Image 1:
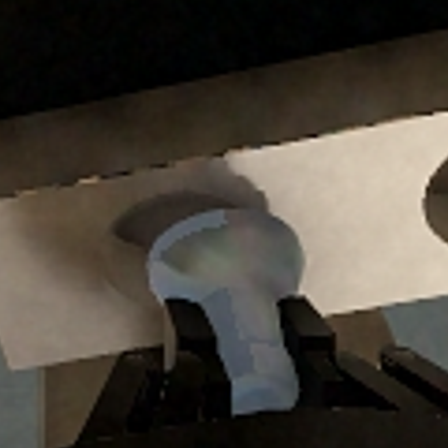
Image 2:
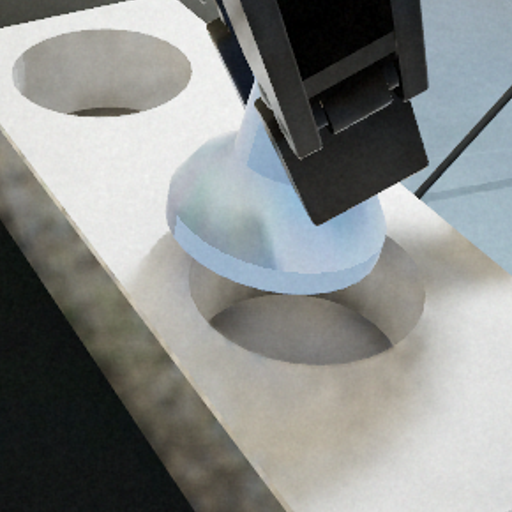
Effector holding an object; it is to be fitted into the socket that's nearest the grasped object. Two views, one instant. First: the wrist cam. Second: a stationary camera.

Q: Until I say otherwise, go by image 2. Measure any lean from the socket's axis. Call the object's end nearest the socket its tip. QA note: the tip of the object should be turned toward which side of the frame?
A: Right
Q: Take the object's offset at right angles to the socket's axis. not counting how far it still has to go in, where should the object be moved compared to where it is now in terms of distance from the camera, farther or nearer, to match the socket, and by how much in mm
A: nearer, 7.7 mm
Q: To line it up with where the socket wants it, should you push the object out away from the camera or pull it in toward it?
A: Pull in
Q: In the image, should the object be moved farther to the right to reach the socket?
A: Yes
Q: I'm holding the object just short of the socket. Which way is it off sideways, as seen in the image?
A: Left.
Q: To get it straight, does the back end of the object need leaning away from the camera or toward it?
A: Toward the camera
